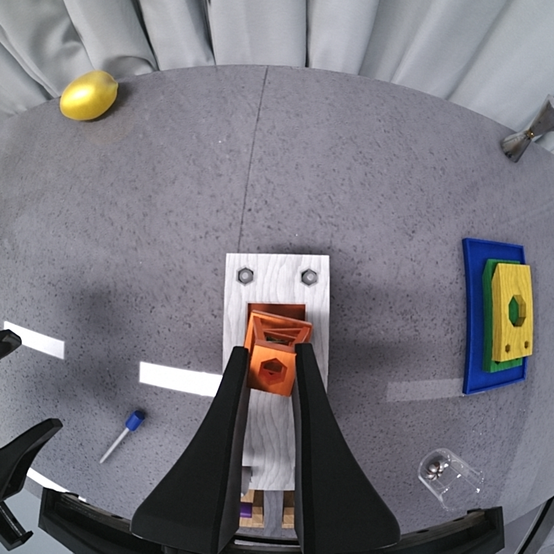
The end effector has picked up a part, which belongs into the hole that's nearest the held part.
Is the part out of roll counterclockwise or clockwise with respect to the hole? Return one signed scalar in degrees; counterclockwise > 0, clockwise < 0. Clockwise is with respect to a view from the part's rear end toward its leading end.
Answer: -12
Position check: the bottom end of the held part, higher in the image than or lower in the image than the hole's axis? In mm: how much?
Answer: Lower, 6 mm
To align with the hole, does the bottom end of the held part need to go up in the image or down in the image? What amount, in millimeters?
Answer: Up, 6 mm
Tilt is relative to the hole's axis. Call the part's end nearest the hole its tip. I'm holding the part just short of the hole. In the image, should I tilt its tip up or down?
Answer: Down
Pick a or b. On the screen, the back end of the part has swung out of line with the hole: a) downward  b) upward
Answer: a
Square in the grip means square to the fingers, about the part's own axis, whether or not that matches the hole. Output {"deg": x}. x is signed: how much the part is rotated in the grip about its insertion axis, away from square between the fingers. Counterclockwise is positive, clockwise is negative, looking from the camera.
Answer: {"deg": -12}
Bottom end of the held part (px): (275, 344)
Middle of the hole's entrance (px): (276, 332)
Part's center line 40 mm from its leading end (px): (272, 370)
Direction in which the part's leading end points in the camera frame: [0.02, 0.01, 1.00]
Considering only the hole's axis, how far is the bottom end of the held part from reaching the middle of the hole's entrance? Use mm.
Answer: Hard to tell from nearly end-on: roughly 0 to 13 mm. A look from the side would settle it.
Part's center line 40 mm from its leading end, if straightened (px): (275, 356)
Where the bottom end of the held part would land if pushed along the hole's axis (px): (275, 343)
